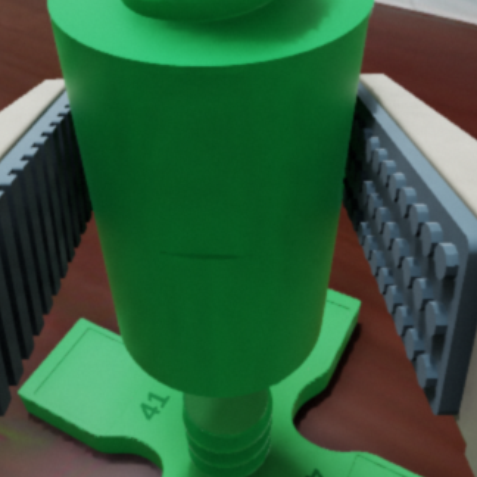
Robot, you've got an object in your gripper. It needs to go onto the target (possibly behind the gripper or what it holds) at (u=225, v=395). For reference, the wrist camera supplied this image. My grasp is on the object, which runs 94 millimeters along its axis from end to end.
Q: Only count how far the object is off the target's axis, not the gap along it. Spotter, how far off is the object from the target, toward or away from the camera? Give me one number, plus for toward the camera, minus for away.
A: +1.9 mm
